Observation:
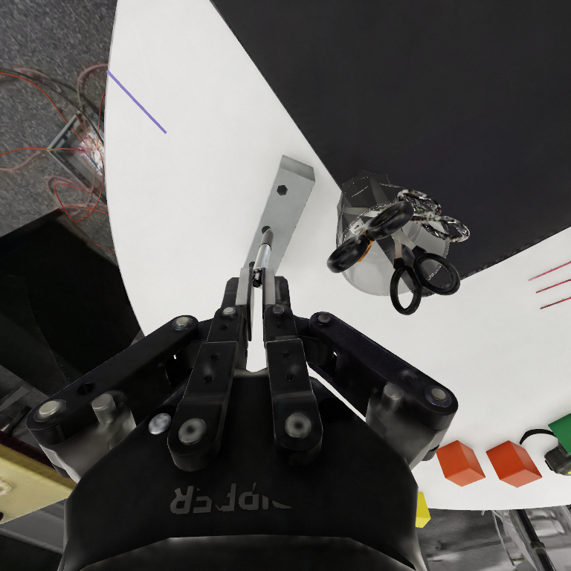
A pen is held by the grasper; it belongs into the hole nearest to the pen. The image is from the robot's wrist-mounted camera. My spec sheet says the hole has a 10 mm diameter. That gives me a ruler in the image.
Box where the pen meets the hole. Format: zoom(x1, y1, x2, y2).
zoom(230, 190, 330, 290)
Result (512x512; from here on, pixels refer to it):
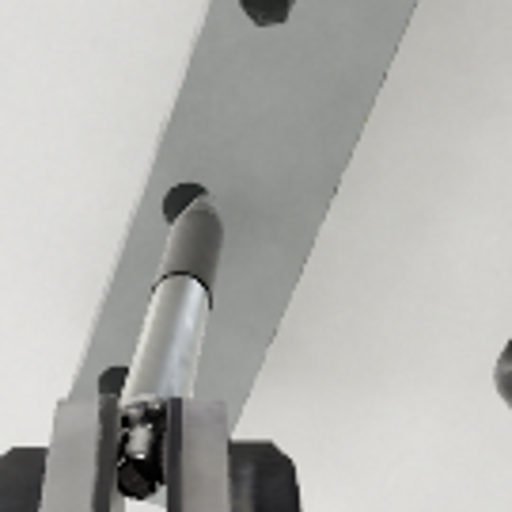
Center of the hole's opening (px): (189, 208)
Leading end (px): (206, 198)
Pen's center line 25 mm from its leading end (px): (198, 230)
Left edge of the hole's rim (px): (162, 202)
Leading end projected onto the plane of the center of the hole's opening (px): (208, 190)
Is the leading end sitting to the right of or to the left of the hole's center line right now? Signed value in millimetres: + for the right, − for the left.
3
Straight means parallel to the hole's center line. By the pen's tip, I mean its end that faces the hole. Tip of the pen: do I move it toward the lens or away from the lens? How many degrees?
Toward the lens, 11°
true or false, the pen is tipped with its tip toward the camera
false
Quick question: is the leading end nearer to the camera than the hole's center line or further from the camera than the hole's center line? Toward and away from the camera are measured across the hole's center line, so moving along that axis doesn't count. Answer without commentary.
Nearer
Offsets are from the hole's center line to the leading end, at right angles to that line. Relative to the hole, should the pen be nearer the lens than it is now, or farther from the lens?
Farther
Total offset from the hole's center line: 5 mm
